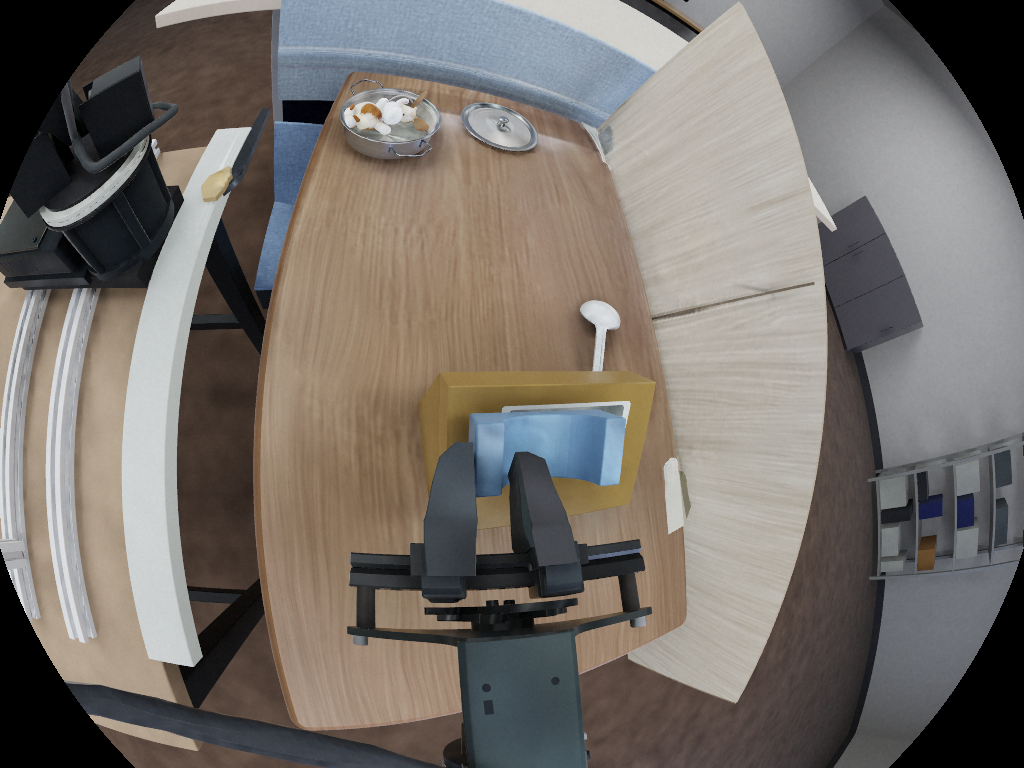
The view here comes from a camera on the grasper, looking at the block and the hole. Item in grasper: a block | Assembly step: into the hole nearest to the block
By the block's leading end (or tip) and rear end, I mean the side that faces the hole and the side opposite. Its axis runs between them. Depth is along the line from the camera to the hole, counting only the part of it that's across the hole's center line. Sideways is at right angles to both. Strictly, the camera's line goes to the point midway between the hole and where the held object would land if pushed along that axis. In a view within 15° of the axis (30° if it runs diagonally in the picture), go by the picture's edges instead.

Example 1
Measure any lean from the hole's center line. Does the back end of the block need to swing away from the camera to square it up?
Yes

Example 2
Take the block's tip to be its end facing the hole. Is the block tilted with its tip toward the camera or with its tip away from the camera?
It's tilted 13° with its tip away from the camera.

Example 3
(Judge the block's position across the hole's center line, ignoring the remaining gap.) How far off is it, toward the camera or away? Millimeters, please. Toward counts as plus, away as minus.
+21 mm

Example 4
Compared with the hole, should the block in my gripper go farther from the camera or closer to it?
It should go farther from the camera.

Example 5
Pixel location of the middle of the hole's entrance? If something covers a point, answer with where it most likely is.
x=566, y=438

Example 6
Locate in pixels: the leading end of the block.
x=534, y=441

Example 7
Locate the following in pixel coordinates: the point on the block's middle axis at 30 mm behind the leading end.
x=555, y=459

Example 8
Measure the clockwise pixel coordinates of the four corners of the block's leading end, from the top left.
x=466, y=413, x=597, y=408, x=594, y=466, x=467, y=475

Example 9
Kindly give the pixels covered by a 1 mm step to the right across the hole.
1.9

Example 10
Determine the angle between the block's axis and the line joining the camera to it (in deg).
21°

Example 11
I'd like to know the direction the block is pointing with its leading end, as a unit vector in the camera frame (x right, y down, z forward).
[-0.21, -0.09, 0.97]

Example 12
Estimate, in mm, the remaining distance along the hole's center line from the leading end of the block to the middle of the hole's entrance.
12 mm

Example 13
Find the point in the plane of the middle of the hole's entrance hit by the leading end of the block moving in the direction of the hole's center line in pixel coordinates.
x=525, y=431
